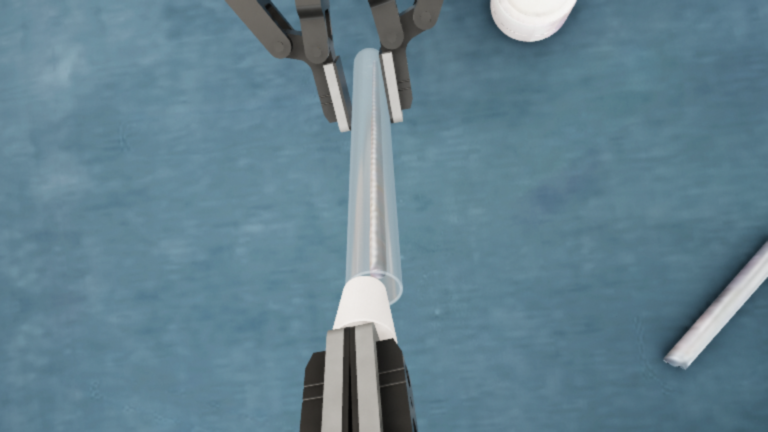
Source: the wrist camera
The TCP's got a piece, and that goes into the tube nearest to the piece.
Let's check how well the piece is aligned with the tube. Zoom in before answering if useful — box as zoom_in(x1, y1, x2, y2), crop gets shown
zoom_in(320, 220, 430, 330)
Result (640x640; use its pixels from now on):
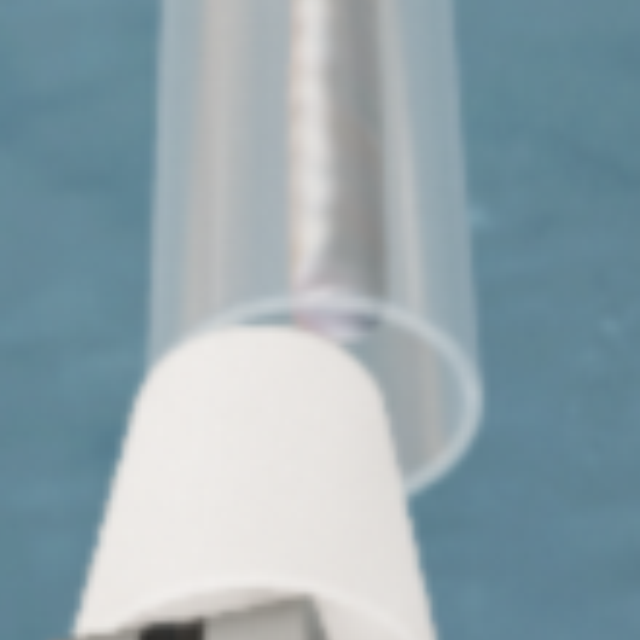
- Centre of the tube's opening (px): (314,413)
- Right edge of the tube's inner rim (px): (464,410)
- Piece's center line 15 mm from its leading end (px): (256,590)
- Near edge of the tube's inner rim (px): (314,311)
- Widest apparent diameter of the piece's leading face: 254 px
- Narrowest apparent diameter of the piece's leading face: 197 px
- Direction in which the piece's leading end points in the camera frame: [-0.02, -0.51, 0.86]
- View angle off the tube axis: 49°
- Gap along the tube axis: 4 mm
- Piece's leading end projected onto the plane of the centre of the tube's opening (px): (259,366)
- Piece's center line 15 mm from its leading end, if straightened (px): (261,622)
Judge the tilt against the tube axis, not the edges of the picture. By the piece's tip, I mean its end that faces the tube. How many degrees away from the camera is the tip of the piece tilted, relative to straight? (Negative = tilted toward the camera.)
10°
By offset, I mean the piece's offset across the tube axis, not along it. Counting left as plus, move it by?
-3 mm
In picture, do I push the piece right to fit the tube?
Yes
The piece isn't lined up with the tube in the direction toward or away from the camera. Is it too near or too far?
Too near
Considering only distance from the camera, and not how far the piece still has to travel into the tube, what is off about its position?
It is too close to the camera
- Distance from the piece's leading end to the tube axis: 6 mm
